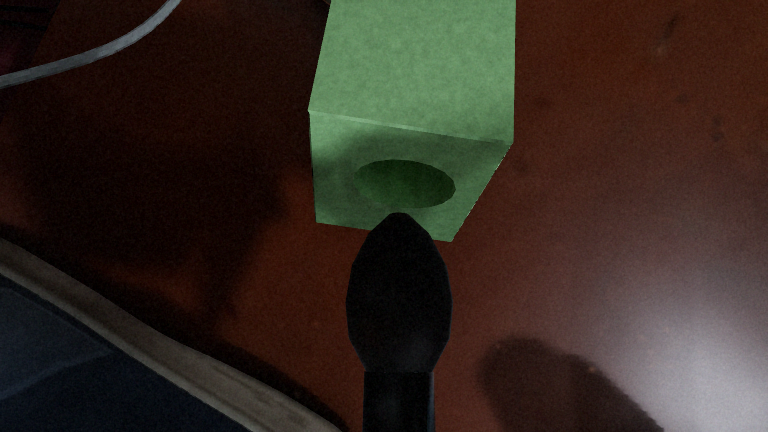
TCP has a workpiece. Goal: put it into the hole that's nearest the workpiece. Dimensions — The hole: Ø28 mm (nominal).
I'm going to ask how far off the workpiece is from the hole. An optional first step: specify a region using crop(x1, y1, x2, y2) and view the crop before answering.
crop(180, 0, 590, 410)
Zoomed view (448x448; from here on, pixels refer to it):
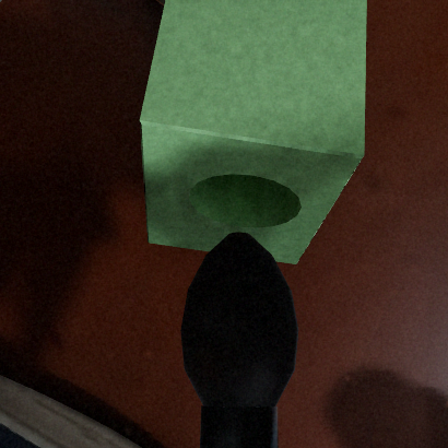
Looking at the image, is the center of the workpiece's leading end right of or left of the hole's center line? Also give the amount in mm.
left, 0.4 mm
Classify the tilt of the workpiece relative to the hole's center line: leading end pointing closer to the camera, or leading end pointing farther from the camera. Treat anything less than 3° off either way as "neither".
closer
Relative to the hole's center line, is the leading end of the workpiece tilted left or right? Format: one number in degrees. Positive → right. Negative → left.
-6
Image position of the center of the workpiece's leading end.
(239, 235)
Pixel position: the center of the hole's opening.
(244, 203)
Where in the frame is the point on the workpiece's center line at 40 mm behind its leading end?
(239, 408)
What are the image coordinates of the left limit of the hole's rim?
(188, 197)
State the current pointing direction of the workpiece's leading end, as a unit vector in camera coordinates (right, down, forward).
[0.01, -0.96, 0.28]
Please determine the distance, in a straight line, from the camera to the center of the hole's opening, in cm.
13.9 cm
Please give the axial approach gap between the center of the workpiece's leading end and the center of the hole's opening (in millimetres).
8.8 mm
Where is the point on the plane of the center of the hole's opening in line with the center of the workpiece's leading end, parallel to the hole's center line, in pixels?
(242, 203)
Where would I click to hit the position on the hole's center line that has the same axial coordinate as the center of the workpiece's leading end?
(240, 235)
